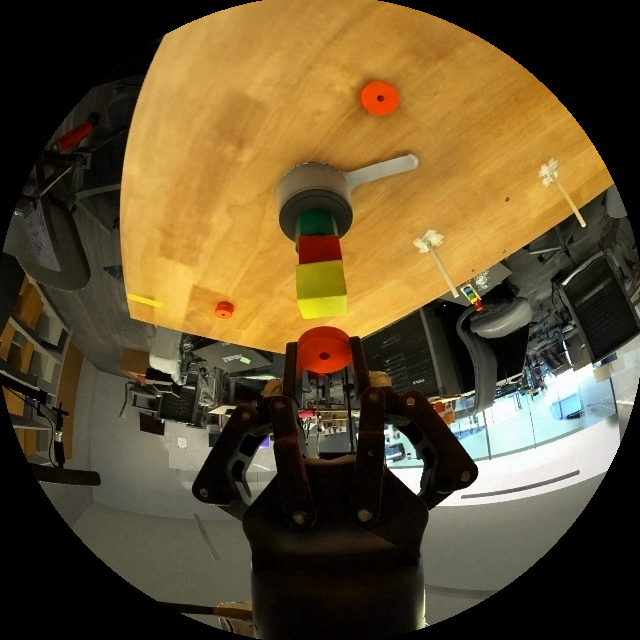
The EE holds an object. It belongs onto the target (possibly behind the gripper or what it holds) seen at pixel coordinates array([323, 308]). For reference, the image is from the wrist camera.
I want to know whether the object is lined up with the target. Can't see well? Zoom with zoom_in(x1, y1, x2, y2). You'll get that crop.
zoom_in(270, 300, 370, 400)
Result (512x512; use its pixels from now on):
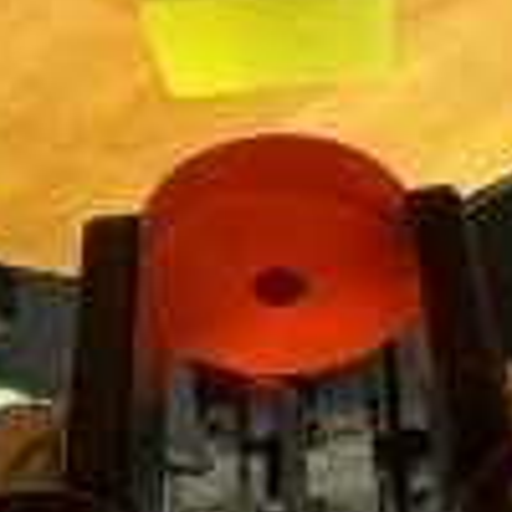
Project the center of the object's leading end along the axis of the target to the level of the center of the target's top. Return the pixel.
(262, 52)
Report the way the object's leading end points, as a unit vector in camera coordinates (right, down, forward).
[-0.03, -0.65, 0.76]
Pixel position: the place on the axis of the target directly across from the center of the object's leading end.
(290, 224)
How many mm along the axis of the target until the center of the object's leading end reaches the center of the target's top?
27 mm
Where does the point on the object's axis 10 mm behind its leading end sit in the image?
(280, 290)
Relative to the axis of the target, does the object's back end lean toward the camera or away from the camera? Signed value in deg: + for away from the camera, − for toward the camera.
-21
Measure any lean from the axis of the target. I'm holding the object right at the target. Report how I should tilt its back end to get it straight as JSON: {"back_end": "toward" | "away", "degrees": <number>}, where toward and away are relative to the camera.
{"back_end": "away", "degrees": 21}
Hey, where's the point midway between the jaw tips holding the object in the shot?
(278, 241)
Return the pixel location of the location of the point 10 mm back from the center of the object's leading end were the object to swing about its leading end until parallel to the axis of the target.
(283, 304)
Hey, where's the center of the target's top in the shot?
(274, 43)
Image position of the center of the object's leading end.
(277, 231)
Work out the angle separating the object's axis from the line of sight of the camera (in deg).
47
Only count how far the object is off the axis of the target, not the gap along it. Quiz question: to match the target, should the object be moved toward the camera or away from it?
Toward it
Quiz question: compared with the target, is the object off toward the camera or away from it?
Away from it
